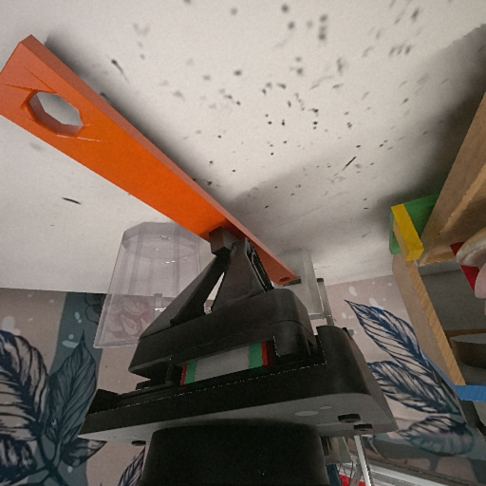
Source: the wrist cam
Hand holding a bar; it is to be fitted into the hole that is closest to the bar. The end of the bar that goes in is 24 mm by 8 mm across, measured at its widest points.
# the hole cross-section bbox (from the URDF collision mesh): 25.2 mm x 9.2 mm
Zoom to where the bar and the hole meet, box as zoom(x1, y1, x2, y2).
zoom(230, 240, 330, 340)
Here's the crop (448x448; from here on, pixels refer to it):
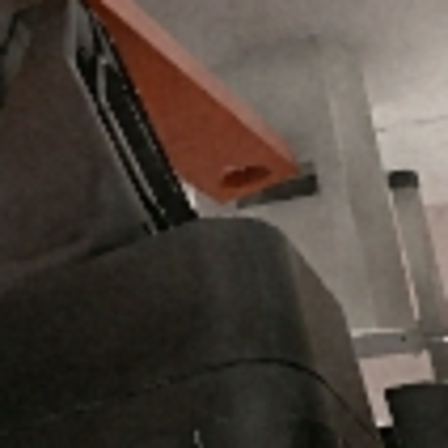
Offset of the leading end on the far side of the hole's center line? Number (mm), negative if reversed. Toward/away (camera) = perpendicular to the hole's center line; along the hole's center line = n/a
1
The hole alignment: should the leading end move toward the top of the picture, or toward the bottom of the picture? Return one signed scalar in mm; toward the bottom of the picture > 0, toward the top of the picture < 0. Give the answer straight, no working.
1
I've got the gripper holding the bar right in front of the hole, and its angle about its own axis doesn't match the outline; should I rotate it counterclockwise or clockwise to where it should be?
Rotate it 12.0° clockwise.
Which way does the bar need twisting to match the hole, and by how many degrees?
Clockwise, 12.0°
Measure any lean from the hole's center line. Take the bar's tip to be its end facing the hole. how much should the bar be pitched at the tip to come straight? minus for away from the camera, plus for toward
+6.0°
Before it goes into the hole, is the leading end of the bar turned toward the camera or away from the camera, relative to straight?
away
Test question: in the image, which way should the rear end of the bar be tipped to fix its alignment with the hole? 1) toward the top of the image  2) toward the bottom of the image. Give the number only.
2
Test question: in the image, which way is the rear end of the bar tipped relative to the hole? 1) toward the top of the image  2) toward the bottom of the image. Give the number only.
1
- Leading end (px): x=256, y=175
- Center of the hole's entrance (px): x=274, y=185
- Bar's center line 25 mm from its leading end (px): x=223, y=151
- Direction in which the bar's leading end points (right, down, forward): [0.50, 0.39, 0.77]
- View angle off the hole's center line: 26.4°
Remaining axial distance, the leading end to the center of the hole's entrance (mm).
Hard to tell from this far: about 0 to 16 mm. A closer look would help.
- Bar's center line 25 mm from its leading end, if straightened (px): x=210, y=164
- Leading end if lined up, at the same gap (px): x=258, y=181
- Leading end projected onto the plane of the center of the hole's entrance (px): x=272, y=180
